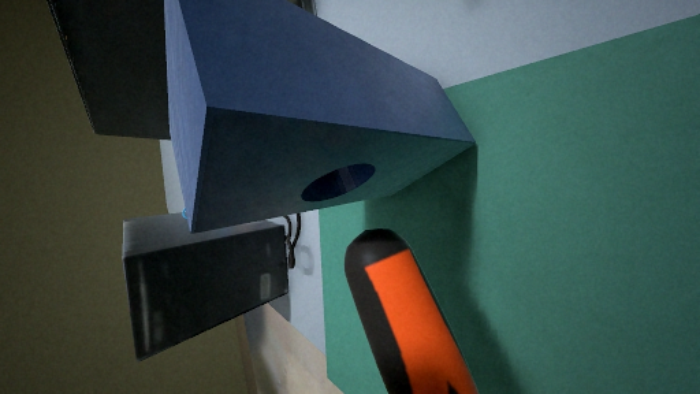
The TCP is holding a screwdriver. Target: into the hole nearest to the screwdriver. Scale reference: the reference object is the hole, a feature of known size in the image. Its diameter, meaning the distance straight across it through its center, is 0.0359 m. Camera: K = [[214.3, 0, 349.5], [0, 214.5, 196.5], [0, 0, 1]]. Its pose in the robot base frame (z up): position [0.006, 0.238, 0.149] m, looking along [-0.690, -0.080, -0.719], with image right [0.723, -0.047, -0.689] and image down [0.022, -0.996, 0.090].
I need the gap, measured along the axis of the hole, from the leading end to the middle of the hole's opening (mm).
23.5 mm

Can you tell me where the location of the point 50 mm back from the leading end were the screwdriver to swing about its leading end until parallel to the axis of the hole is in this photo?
(417, 354)

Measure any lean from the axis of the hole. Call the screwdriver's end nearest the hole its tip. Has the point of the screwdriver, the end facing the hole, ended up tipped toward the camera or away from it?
Away from it

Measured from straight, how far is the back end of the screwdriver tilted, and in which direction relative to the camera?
3.4°, toward the camera

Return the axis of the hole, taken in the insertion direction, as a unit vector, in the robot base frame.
[-0.46, 0.89, 0.00]

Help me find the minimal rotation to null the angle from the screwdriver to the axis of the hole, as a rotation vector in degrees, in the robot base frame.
[2, 1, -2]

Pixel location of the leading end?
(364, 230)

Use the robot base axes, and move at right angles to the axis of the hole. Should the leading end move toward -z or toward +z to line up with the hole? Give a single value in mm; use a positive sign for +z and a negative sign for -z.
2.2

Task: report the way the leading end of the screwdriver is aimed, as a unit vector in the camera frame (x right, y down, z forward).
[-0.37, -0.88, 0.30]

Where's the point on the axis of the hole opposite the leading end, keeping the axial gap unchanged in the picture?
(358, 232)

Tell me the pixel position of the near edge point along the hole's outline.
(332, 170)

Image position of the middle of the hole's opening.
(339, 184)

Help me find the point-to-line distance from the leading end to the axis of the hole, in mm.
2.8 mm
